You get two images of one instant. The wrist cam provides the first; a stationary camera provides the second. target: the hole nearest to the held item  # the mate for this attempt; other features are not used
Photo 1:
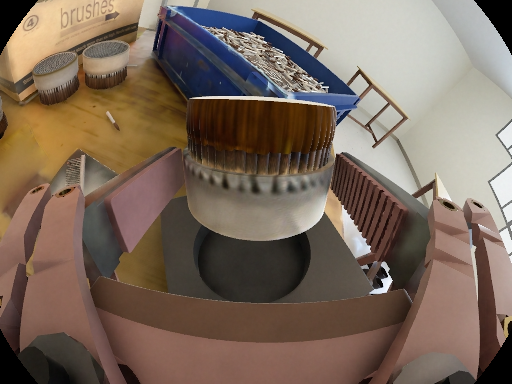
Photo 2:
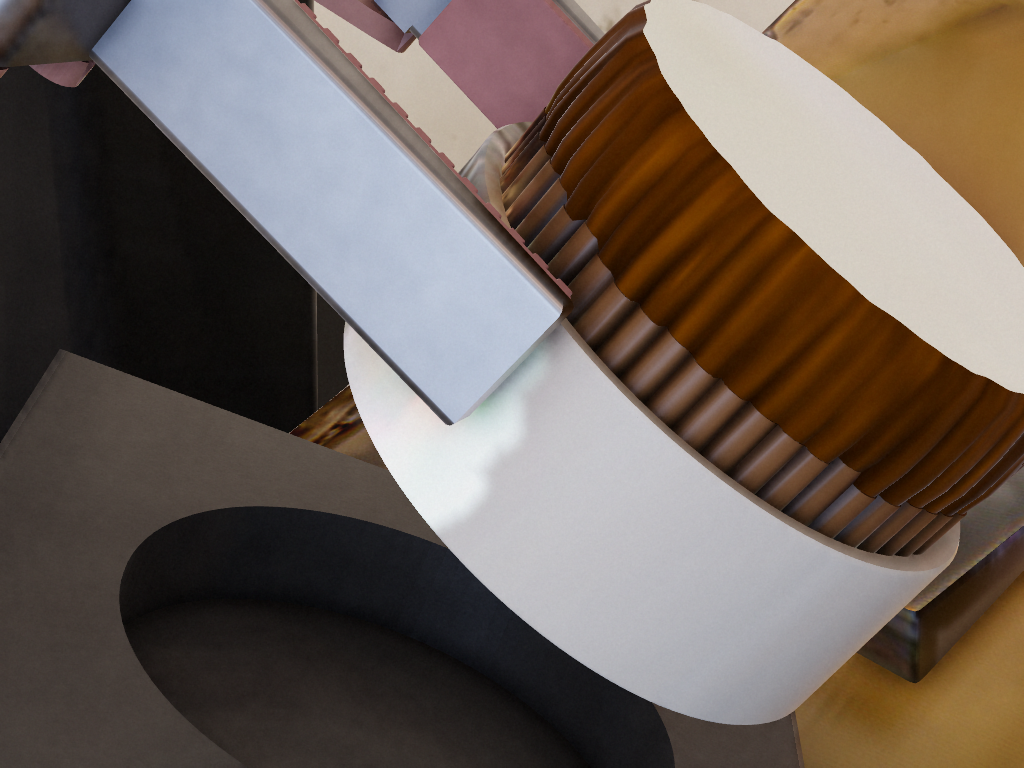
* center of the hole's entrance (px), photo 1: [252, 246]
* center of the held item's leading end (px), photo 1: [256, 195]
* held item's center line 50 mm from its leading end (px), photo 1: [261, 110]
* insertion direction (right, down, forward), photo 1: [-0.05, 0.70, 0.72]
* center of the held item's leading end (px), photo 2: [584, 488]
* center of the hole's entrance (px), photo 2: [403, 666]
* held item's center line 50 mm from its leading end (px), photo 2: [830, 226]
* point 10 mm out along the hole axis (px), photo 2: [427, 609]
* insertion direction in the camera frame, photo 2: [-0.37, 0.86, 0.35]
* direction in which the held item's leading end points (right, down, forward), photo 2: [-0.61, 0.68, 0.40]
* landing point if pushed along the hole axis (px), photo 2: [483, 715]
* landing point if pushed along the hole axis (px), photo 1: [253, 230]
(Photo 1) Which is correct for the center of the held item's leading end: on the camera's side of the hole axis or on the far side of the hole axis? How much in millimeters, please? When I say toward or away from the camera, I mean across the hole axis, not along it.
far side, 13.8 mm
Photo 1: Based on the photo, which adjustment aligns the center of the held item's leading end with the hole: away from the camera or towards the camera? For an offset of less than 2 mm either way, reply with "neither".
towards
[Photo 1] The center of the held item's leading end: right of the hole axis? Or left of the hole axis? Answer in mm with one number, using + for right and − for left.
0.0
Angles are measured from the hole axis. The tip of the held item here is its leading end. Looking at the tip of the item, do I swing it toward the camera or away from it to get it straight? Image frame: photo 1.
Away
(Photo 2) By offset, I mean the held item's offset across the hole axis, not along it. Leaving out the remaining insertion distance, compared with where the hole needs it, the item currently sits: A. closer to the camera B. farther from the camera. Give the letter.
A
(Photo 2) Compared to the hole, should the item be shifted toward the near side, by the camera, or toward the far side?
Toward the far side, 3.6 mm.
